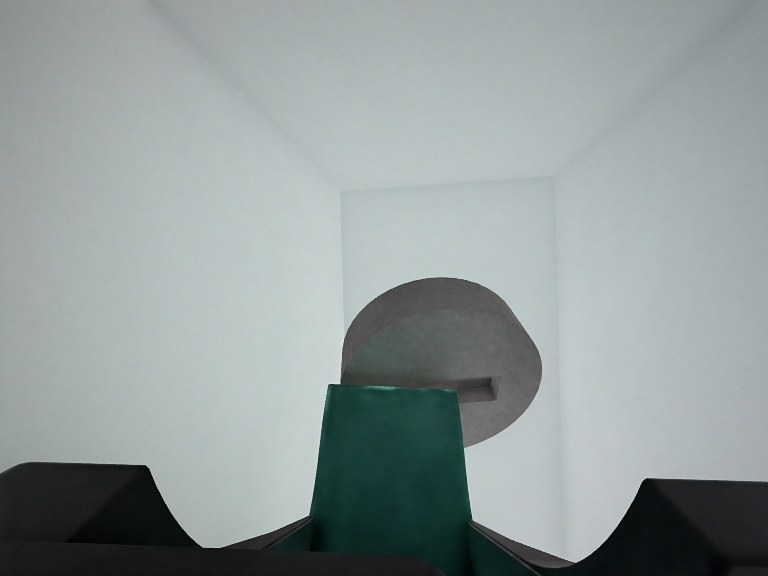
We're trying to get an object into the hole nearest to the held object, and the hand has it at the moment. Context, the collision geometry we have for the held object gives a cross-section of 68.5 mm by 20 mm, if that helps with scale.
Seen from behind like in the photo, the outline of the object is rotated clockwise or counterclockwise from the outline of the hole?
clockwise
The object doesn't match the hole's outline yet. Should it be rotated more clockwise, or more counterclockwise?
It should be rotated more counterclockwise.
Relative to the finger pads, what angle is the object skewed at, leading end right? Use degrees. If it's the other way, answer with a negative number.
0
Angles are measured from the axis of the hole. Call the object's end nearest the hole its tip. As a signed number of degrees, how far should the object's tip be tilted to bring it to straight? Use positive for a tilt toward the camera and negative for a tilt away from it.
-6°
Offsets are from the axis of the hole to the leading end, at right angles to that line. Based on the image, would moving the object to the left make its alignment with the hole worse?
Yes
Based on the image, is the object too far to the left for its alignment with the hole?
Yes
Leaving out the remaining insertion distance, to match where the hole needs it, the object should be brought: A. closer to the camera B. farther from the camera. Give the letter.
B
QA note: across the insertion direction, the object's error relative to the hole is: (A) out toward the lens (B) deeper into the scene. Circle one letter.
A
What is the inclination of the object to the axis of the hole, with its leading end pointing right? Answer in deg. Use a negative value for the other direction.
7
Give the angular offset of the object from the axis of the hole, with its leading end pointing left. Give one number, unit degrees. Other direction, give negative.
-7
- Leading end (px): [391, 396]
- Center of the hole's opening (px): [441, 393]
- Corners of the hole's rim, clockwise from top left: [382, 385], [501, 375], [496, 400], [383, 409]
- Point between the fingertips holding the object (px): [387, 526]
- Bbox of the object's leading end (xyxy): [328, 383, 456, 409]
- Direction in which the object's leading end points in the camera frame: [0.03, -0.61, 0.79]
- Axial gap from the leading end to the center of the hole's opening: 10 mm
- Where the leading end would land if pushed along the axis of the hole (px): [390, 383]
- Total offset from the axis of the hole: 32 mm
